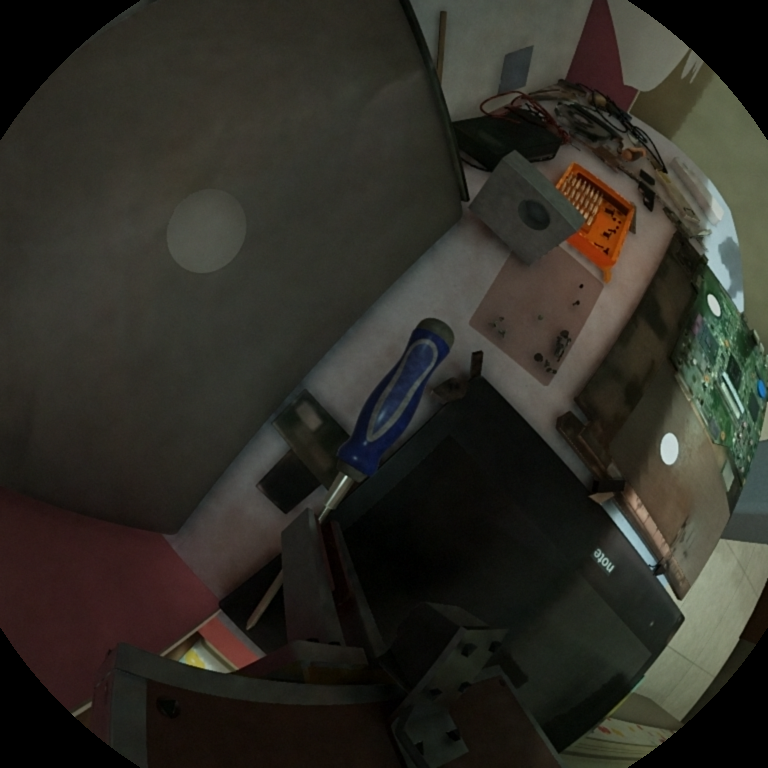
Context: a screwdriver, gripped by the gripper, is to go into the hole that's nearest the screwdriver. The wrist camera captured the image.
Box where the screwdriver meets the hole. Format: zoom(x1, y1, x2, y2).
zoom(300, 150, 610, 460)
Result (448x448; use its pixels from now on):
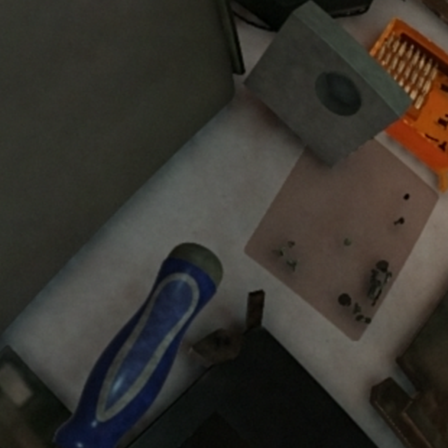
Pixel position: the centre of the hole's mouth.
(337, 93)
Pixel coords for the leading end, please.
(203, 254)
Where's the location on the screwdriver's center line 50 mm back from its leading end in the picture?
(137, 361)
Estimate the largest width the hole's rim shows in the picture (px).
53 px
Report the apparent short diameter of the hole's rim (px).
37 px
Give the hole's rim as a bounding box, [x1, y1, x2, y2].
[314, 70, 361, 116]
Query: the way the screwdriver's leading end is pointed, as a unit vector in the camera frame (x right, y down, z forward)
[0.52, -0.81, 0.26]
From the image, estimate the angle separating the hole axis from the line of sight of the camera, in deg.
40 degrees
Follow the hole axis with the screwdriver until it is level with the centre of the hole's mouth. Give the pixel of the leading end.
(346, 101)
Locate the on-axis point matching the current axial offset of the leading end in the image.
(192, 244)
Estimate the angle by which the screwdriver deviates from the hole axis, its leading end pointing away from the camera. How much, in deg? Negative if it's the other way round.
7
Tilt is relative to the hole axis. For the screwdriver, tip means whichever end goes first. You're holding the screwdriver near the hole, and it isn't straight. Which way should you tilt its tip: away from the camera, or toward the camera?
toward
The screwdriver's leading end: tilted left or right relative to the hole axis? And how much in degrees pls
Left, 10 degrees
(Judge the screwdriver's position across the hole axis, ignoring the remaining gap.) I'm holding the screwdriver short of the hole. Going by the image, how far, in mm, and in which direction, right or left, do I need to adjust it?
5.6 mm, left
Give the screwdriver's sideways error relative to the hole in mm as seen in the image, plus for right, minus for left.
+5.6 mm
